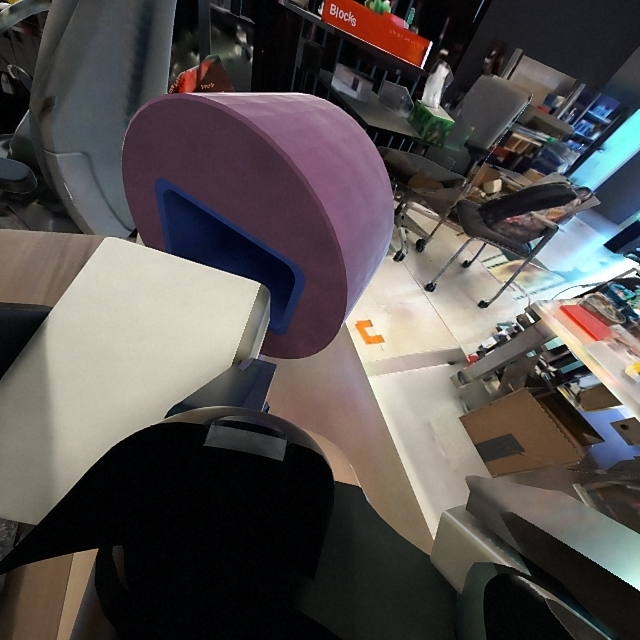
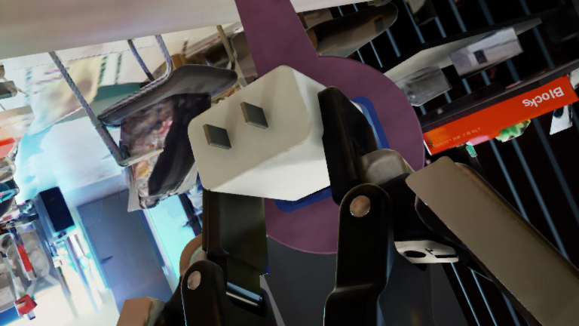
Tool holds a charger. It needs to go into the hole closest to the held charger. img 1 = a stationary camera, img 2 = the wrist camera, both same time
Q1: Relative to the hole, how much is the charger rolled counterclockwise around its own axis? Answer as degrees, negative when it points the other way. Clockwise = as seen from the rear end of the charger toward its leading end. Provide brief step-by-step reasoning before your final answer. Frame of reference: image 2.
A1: Across its leading end, its midline runs from (312,124) to (334,184)
Matched to the hole, that would run from (313,124) to (333,184)
So it's rolled about 1° counterclockwise
Answer: +1
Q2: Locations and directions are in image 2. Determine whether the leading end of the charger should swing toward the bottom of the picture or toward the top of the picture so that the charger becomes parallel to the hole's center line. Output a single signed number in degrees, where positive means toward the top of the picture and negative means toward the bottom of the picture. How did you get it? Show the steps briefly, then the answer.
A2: Leading end at (323,153)
50 mm back along its center line: (241,128)
If it were straight, that would be at (317,153)
The difference has a component of 25.7 px toward the top of the picture
At about 3.78 px/mm, that's 25.7 / 3.78 = 6.8 mm
Its rear end leans asin(6.8 / 50) = 8° that way, so its leading end points toward the bottom of the picture
Answer: +8
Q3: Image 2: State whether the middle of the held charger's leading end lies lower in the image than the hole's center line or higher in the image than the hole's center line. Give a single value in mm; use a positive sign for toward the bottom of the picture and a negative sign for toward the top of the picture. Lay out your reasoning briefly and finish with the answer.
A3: Leading end at (323,153), hole at (323,155)
Gap along the axis ≈ 9.4 mm
Pushed straight in, it lands at (324,153)
Its miss has a component of 1.1 px toward the top of the picture
Scale that way ≈ 2.73 px/mm
Offset = 1.1 / 2.73 = 0.4 mm
Answer: -0.4
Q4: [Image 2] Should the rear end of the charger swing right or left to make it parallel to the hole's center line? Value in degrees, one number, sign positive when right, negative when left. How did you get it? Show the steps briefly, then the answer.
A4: Leading end at (323,153)
50 mm back along its center line: (241,128)
If it were straight, that would be at (317,153)
The difference has a component of 77.4 px left
At about 3.75 px/mm, that's 77.4 / 3.75 = 20.6 mm
Its rear end leans asin(20.6 / 50) = 24° that way, so its leading end points right
Answer: +24
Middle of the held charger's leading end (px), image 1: (200,284)
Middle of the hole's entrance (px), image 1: (226,267)
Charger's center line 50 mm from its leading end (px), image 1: (85,518)
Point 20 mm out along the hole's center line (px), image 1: (165,307)
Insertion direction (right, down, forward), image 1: [0.45, -0.60, 0.66]
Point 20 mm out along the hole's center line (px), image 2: (322,155)
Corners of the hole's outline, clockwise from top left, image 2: (258,142), (363,99), (391,168), (285,210)
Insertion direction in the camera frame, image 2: [0.09, -0.01, 1.00]
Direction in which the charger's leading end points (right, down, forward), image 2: [0.50, 0.12, 0.86]
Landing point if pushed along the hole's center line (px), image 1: (225,267)
